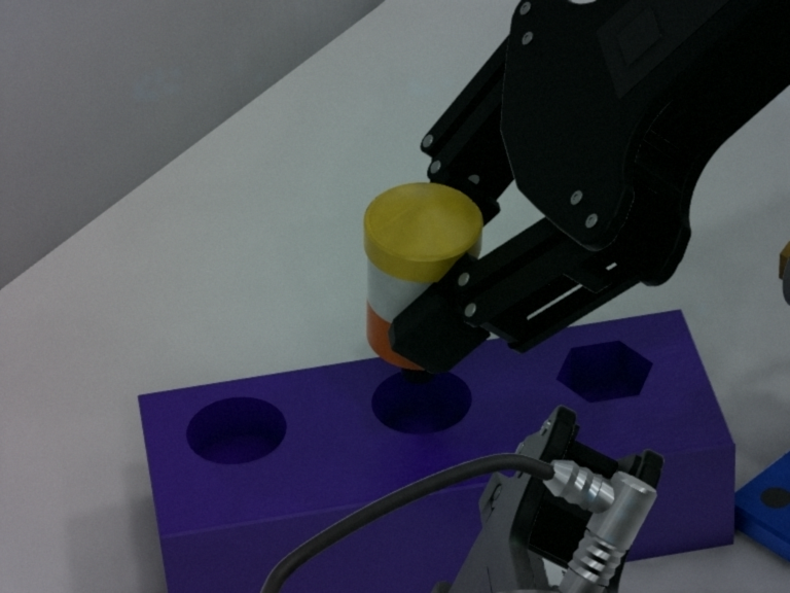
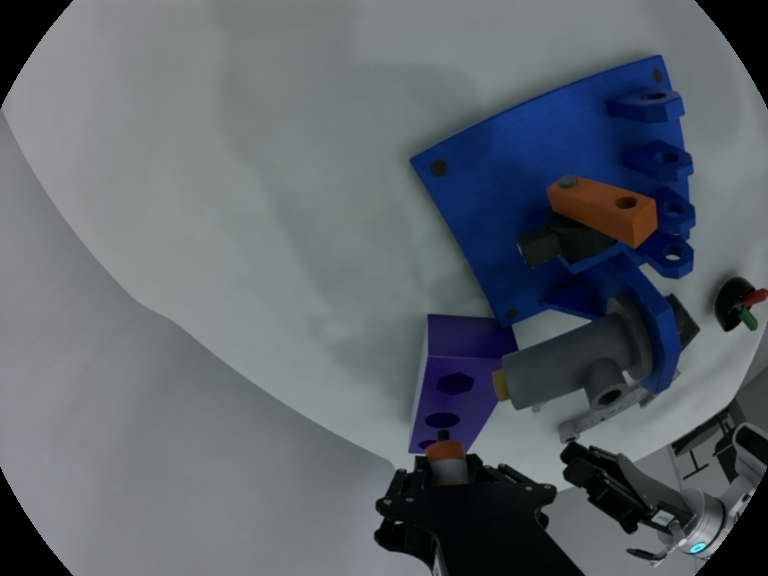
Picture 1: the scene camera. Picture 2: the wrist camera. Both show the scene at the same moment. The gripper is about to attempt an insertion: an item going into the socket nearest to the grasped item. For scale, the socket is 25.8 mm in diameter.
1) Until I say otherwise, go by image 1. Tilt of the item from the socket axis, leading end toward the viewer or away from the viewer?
away

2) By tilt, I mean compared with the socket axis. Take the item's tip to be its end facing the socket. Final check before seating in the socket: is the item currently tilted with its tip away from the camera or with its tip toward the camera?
It is tilted with its tip 4° away from the camera.

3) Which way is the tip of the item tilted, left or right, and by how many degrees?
Left, 4 degrees

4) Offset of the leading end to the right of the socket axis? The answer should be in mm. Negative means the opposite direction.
0

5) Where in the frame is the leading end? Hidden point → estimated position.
(418, 373)

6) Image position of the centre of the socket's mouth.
(421, 400)

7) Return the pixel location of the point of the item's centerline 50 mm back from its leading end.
(423, 225)

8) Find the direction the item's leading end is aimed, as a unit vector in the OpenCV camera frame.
[-0.02, 0.74, 0.68]

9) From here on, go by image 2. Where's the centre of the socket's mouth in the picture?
(442, 420)

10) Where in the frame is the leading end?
(442, 432)

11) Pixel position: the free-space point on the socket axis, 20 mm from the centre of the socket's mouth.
(442, 445)

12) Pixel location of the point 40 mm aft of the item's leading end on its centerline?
(447, 482)

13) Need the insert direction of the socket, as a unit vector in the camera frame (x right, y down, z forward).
[0.11, -0.59, 0.80]

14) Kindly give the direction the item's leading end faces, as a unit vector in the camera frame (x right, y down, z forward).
[0.03, -0.54, 0.84]

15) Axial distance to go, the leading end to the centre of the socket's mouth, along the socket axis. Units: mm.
9 mm

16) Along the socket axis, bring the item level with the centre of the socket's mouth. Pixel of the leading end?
(442, 421)

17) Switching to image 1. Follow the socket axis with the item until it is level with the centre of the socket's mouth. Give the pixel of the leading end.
(420, 401)
